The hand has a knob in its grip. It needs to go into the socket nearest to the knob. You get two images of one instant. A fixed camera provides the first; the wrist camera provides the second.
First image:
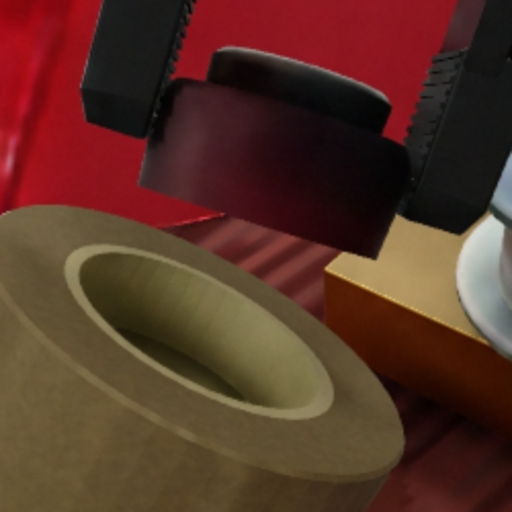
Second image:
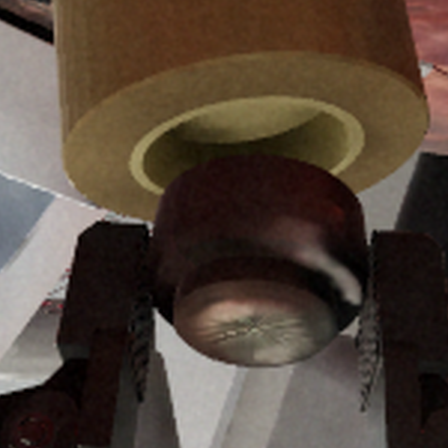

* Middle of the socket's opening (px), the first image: (201, 326)
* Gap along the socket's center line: 12.5 mm
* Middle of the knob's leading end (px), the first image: (255, 222)
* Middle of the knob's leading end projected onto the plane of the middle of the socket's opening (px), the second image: (248, 142)

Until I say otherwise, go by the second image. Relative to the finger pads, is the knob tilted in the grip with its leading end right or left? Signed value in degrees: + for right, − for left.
0
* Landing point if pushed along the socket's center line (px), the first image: (205, 312)
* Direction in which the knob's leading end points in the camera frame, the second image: [0.06, -0.81, 0.59]
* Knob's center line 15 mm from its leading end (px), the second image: (255, 315)
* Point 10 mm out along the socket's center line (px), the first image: (242, 253)

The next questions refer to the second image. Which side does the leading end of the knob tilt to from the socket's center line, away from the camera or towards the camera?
Away

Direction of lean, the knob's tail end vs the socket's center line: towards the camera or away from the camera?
Towards
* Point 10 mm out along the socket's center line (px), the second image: (256, 219)

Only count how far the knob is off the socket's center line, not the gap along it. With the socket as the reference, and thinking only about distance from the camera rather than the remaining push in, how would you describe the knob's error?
Closer to the camera than the target

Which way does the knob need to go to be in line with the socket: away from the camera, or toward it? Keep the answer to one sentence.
It needs to go away from the camera.

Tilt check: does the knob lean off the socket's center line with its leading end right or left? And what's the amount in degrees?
Right, 9 degrees
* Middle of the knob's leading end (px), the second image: (259, 222)
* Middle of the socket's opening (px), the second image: (247, 156)
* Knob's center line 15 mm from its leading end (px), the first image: (297, 94)

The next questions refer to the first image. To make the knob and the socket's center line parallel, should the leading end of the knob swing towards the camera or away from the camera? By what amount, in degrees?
Away, 15 degrees

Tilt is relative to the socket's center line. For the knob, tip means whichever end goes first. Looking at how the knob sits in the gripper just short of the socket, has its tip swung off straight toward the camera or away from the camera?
Its tip has swung 15° toward the camera.
